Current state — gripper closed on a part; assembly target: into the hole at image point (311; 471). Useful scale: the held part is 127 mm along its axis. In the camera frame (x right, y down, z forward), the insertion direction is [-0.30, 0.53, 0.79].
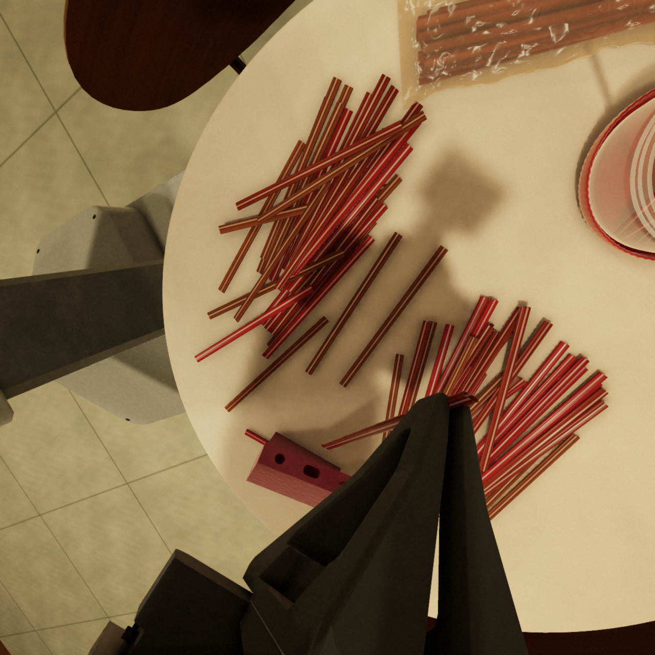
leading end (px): [325, 446]
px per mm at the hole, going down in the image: 1.7
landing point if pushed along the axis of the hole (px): [315, 456]

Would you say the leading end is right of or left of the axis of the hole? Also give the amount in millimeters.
2.4 mm right

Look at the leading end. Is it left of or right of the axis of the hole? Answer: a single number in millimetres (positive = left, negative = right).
-2.4

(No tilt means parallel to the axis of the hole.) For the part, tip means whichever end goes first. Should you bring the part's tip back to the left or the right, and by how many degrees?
The right, 3°

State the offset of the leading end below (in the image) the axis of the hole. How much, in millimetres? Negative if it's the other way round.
-9.5

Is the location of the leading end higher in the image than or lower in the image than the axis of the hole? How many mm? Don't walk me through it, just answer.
9.5 mm higher

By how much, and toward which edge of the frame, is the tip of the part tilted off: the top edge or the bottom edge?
8° toward the top edge

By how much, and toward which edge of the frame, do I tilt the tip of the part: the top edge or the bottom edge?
8° toward the bottom edge
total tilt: 9°
